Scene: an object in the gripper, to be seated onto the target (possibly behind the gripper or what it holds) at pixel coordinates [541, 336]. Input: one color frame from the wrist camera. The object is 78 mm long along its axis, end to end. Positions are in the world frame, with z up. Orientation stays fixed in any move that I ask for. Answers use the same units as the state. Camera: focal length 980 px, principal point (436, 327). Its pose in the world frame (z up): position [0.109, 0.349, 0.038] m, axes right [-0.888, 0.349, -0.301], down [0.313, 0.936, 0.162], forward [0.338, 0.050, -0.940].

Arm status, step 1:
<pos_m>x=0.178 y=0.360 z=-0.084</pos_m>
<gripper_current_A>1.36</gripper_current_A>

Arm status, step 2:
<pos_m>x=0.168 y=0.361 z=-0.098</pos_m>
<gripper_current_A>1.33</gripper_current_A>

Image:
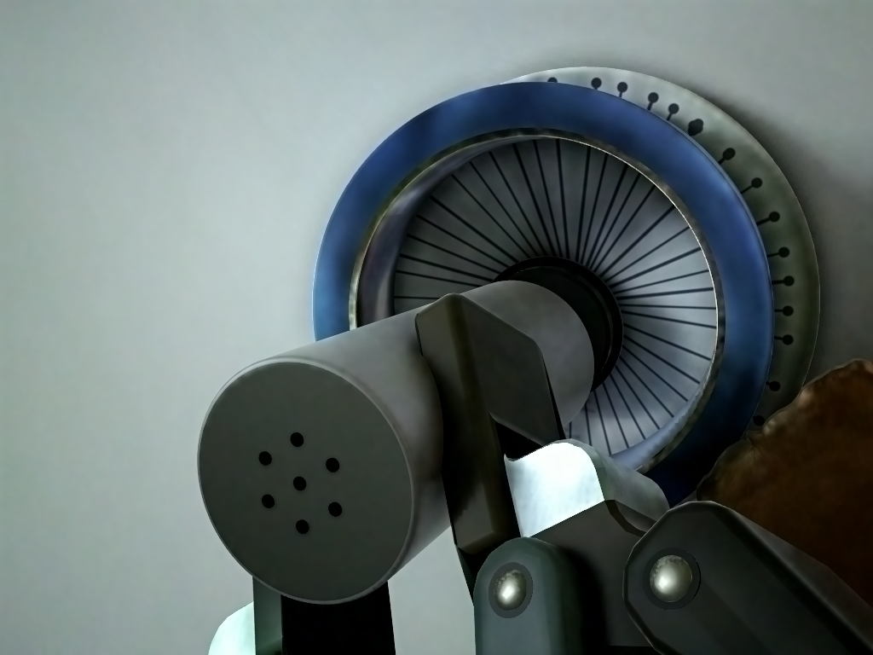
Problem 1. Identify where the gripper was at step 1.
x=0.178 y=0.360 z=-0.084

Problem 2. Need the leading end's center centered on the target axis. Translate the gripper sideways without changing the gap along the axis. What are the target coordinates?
x=0.168 y=0.361 z=-0.098
